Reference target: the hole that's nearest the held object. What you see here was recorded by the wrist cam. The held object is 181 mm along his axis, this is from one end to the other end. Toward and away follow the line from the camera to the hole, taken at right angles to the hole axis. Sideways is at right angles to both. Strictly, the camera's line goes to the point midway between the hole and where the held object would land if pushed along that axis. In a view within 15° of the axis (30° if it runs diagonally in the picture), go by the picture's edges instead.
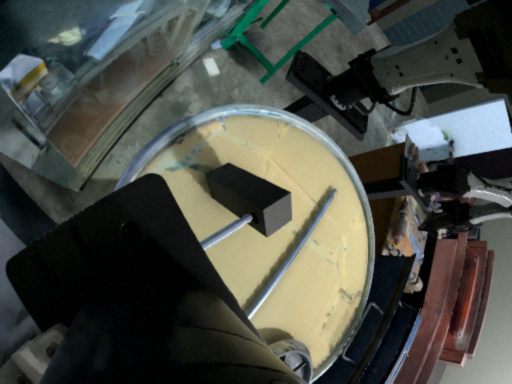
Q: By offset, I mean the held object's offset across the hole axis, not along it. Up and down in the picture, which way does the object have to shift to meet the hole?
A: Down
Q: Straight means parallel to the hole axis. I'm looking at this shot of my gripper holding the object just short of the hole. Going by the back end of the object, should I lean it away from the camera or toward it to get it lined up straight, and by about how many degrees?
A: Toward the camera, 6.6°
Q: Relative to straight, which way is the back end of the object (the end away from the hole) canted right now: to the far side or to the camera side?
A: Far side
